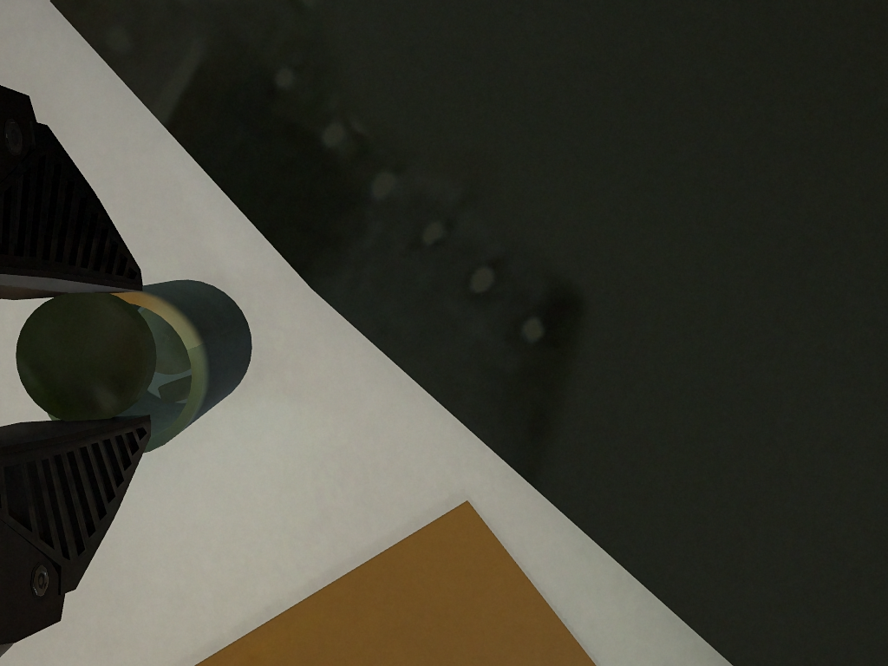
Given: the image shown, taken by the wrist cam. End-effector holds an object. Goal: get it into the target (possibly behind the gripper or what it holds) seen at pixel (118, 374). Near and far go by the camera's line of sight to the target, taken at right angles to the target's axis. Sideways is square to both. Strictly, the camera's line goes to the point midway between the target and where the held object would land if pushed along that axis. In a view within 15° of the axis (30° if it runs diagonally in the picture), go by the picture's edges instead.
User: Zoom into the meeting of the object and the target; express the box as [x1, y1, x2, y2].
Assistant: [0, 170, 330, 500]
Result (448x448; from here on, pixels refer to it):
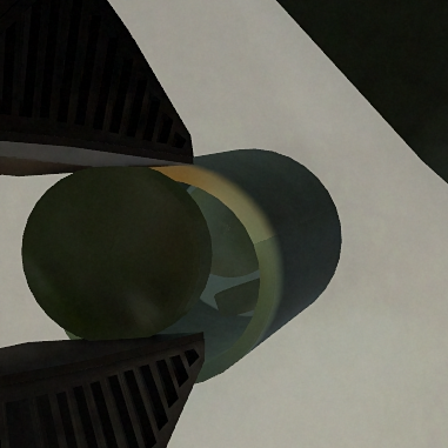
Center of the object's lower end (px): (126, 250)
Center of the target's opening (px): (161, 277)
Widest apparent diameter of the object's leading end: 177 px
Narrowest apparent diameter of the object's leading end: 168 px
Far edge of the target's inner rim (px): (70, 313)
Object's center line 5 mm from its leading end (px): (113, 254)
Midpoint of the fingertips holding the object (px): (108, 253)
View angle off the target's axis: 18 deg
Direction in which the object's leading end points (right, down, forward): [0.02, -0.11, 0.99]
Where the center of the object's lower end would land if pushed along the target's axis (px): (176, 232)
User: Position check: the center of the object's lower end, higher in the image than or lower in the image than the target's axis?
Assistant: Higher
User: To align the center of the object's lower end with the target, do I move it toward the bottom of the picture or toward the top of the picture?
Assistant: Down
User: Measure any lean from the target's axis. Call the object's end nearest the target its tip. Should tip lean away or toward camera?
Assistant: away
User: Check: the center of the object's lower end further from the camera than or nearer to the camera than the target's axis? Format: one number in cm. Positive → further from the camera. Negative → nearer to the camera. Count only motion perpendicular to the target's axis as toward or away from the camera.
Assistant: -0.5
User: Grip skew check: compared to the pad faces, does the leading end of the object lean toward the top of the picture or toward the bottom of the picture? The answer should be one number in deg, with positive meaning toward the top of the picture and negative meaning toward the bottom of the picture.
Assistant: 7
